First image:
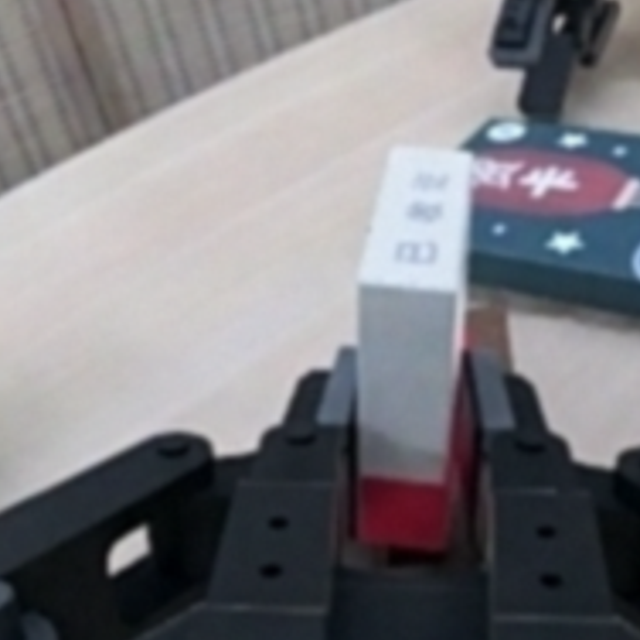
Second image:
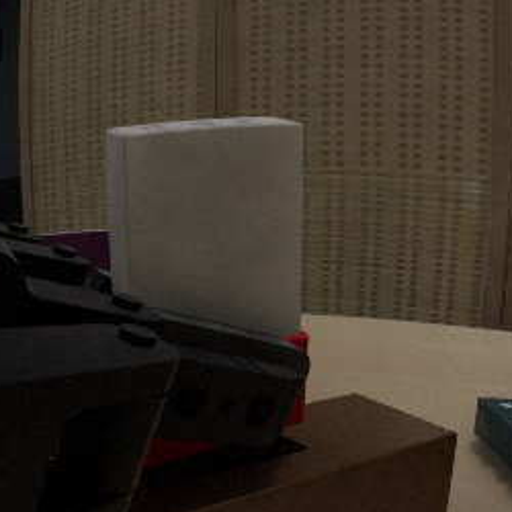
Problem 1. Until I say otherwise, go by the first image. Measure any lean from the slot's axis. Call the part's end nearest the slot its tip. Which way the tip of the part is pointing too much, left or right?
It points too much to the left.

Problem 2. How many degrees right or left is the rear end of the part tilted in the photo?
10° right.

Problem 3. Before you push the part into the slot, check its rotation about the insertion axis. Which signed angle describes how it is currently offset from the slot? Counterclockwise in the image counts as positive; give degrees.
-7°

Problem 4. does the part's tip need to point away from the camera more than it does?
no

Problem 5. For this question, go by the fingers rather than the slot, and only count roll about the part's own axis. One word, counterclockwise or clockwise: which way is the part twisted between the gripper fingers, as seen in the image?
clockwise
